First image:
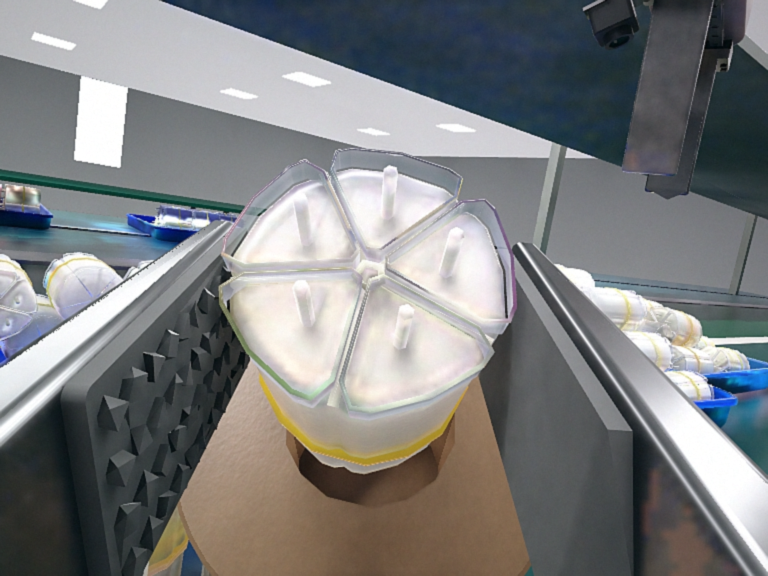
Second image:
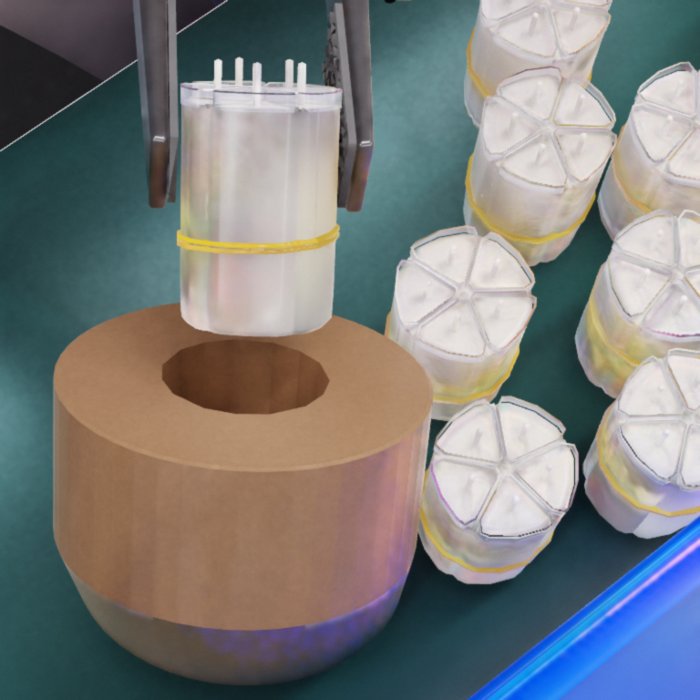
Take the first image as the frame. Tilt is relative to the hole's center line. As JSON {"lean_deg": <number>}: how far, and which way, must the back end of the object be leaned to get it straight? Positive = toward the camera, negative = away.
{"lean_deg": -12}
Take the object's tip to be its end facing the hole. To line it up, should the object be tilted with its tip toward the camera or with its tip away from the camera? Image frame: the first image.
Tilt it 12° with its tip toward the camera.
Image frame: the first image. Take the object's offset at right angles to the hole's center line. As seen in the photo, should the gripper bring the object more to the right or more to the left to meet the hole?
It should bring it more to the right.
